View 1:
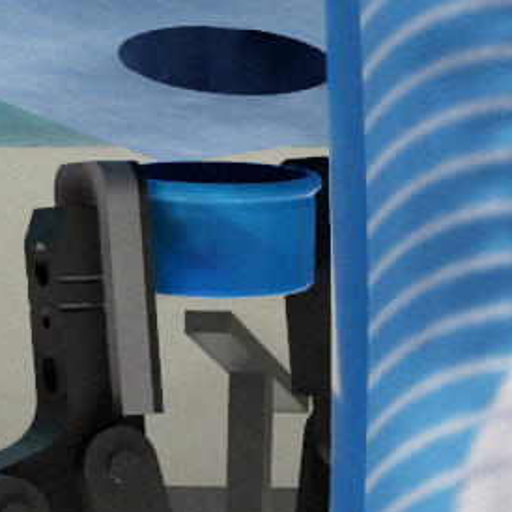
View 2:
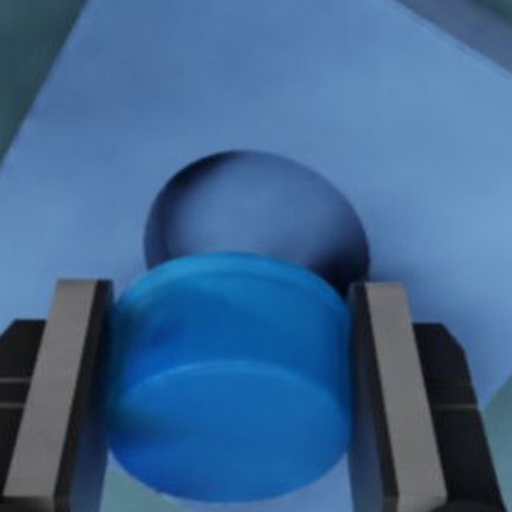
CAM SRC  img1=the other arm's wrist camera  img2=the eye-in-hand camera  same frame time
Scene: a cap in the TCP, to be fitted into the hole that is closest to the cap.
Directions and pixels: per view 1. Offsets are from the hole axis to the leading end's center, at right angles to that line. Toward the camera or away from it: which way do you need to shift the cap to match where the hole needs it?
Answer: Toward
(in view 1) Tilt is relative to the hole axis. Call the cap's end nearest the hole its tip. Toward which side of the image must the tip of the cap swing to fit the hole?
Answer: Right
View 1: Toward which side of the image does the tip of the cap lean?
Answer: Left
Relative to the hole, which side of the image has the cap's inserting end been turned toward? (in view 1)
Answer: Left
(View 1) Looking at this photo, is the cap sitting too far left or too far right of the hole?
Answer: It's sitting too far left.
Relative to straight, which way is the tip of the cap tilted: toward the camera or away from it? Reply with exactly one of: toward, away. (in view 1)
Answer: toward
